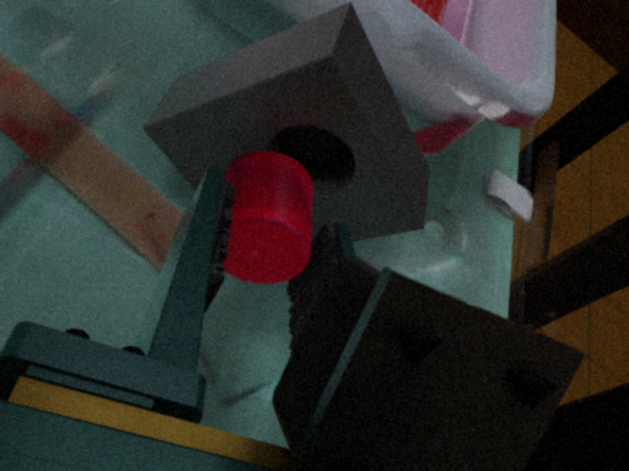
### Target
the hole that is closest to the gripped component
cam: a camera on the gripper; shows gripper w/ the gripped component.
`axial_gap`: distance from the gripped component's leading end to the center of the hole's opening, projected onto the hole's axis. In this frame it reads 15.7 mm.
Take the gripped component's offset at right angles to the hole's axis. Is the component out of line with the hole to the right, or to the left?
left

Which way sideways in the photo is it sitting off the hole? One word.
left

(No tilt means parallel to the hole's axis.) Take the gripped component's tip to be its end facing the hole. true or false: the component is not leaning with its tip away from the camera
false

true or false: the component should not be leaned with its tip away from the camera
true

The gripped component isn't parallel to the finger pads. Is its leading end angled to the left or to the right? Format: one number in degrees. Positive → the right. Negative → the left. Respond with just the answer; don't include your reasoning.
0

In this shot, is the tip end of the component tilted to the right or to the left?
It's tilted to the left.

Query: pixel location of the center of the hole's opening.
(309, 162)

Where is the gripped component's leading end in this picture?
(267, 185)

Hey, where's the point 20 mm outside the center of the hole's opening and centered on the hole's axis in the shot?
(296, 203)

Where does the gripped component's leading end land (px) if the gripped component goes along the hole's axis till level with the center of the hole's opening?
(280, 154)

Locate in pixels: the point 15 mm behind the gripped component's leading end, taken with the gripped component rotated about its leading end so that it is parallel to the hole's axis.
(254, 219)

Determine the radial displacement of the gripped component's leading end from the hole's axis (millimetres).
10.3
